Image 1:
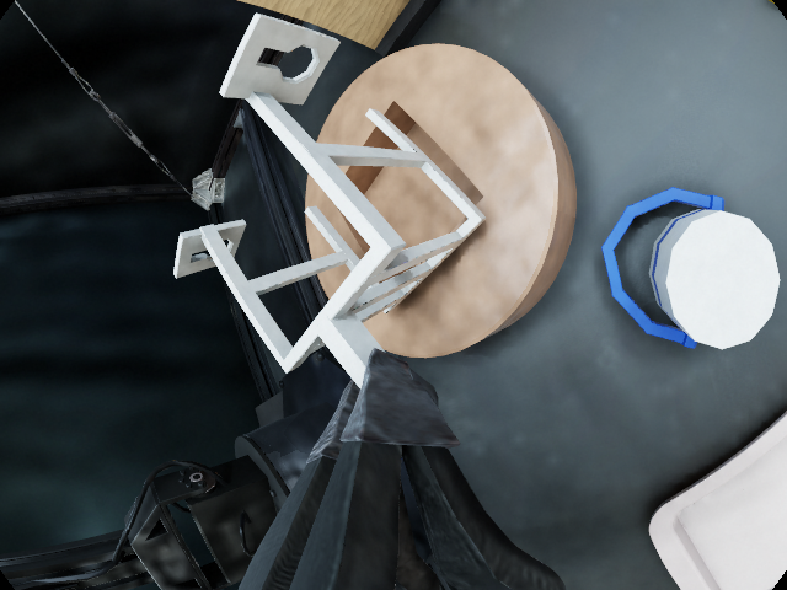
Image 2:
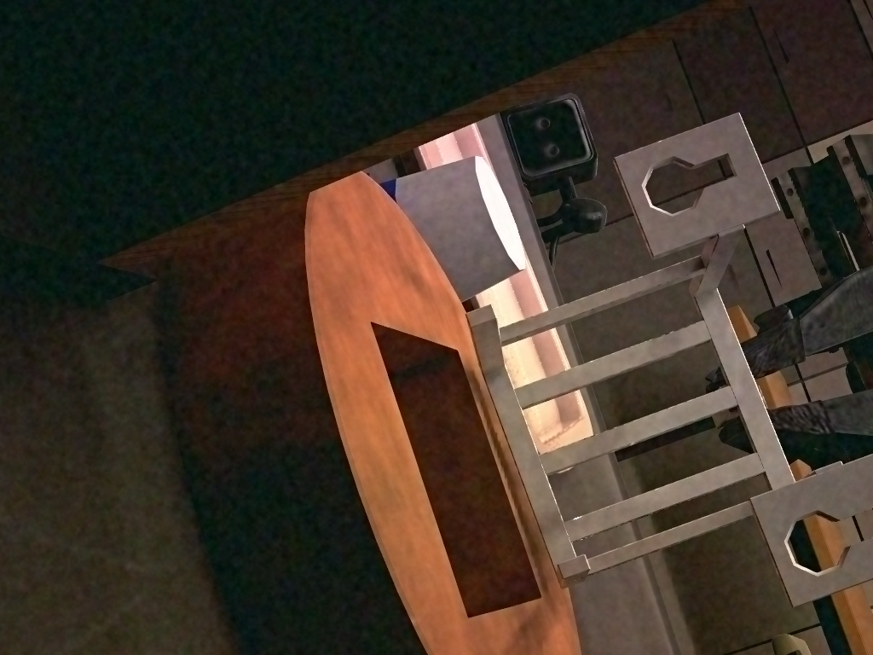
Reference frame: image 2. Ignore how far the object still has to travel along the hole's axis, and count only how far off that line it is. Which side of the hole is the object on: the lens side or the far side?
the far side
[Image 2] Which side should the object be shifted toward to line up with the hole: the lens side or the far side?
the lens side
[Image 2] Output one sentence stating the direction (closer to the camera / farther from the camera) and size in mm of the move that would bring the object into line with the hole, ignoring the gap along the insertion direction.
Move it 11.6 mm closer to the camera.
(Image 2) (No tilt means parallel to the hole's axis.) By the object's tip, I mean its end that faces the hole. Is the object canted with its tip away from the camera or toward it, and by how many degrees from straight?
Tip toward the camera, 13°
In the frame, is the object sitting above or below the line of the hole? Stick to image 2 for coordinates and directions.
Below
